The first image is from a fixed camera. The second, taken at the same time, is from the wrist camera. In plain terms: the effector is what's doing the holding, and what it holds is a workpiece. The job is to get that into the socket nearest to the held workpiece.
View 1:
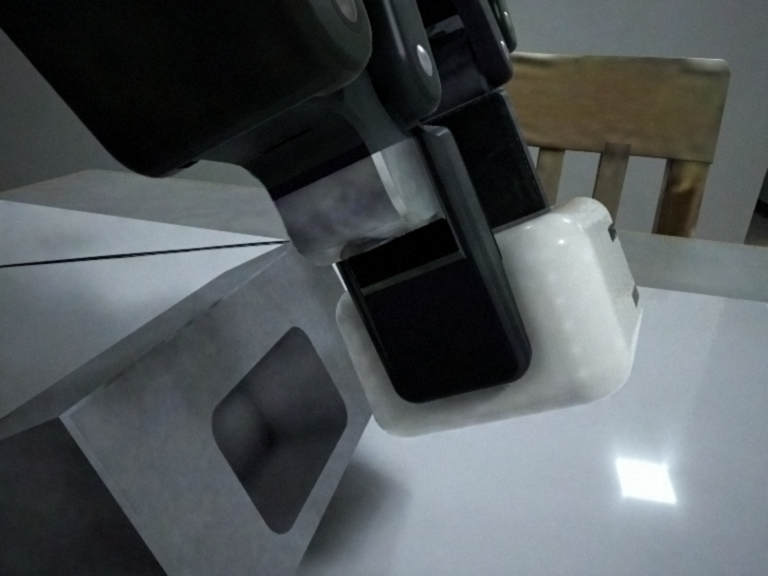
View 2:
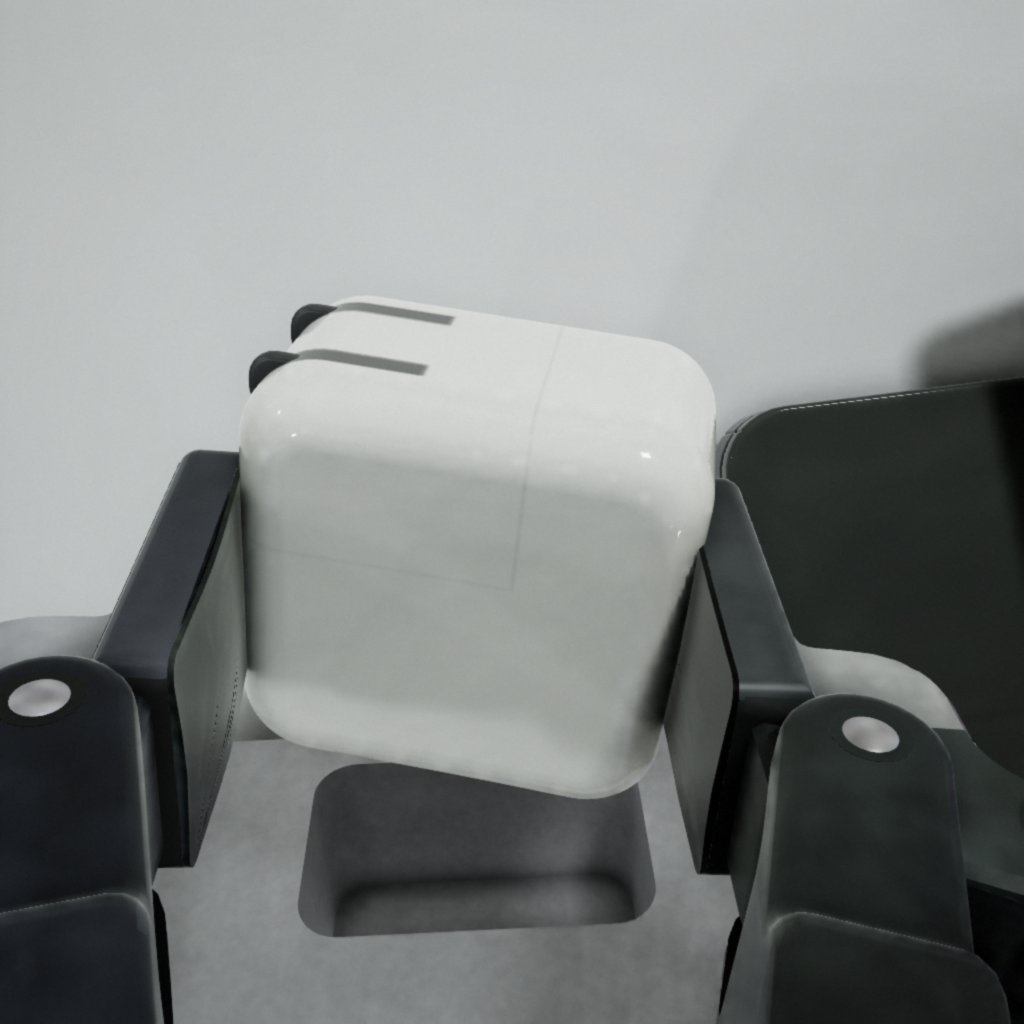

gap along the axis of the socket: 32.2 mm
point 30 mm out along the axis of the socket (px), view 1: (404, 381)
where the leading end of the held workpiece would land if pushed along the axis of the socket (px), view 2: (474, 890)
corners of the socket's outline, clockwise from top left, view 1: (298, 319), (352, 416), (280, 547), (201, 420)

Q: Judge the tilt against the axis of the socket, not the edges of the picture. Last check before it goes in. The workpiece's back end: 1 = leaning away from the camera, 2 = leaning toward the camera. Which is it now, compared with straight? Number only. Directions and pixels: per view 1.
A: 2
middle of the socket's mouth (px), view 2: (476, 837)
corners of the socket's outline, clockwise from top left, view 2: (318, 766), (632, 751), (662, 921), (292, 939)
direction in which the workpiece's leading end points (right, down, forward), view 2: [-0.10, 0.85, 0.52]
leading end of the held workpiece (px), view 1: (395, 340)
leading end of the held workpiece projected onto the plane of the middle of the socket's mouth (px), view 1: (272, 384)

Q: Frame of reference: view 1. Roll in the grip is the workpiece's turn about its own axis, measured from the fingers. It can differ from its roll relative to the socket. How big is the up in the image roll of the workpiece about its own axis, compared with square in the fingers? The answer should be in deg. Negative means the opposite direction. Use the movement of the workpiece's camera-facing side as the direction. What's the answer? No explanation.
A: 10
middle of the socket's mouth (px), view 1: (291, 418)

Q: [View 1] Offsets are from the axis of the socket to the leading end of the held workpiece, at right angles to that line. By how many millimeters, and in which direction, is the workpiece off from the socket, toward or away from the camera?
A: 3.0 mm toward the camera
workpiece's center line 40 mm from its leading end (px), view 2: (492, 402)

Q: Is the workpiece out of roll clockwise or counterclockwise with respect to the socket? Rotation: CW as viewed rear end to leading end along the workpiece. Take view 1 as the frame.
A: clockwise

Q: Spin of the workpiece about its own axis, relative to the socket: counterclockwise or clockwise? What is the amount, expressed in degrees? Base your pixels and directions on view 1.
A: clockwise, 11 deg

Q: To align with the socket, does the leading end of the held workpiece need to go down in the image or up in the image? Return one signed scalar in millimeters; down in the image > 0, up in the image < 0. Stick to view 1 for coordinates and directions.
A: 8.6

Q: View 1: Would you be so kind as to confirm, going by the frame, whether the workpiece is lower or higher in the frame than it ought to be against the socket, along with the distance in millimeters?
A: Higher, 8.6 mm
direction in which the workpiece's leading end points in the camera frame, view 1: [-0.82, 0.29, 0.49]
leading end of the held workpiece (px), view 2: (460, 706)
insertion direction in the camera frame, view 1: [-0.86, 0.34, 0.37]
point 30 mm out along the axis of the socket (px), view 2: (465, 671)

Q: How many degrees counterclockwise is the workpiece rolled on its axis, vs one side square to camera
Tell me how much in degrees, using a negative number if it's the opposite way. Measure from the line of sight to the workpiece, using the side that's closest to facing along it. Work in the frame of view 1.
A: 10
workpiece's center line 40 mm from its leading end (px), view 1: (588, 283)
